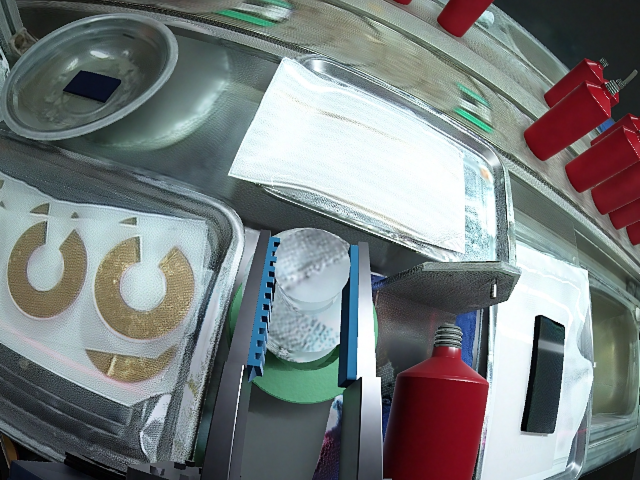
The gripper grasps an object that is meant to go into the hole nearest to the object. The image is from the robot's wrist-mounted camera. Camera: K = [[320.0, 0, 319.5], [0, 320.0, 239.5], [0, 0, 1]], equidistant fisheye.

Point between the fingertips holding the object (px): [312, 250]
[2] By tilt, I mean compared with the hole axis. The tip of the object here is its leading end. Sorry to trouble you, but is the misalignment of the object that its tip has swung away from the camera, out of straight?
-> Yes
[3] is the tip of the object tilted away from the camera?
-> yes
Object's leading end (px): [300, 316]
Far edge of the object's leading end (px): [342, 300]
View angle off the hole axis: 18°
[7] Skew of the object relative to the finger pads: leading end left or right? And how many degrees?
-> 0°
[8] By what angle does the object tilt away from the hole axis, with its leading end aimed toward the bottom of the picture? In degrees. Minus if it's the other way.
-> 7
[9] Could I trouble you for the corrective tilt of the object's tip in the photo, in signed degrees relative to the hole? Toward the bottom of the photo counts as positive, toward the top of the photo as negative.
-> -7°
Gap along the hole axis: 15.2 mm
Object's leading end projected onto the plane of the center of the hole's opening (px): [294, 319]
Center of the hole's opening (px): [308, 325]
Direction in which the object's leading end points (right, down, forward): [-0.09, 0.39, 0.91]
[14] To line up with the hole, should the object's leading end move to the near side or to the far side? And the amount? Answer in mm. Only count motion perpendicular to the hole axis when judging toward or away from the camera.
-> 8.0 mm to the far side
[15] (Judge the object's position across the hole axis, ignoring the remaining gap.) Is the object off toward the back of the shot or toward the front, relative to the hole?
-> Toward the front
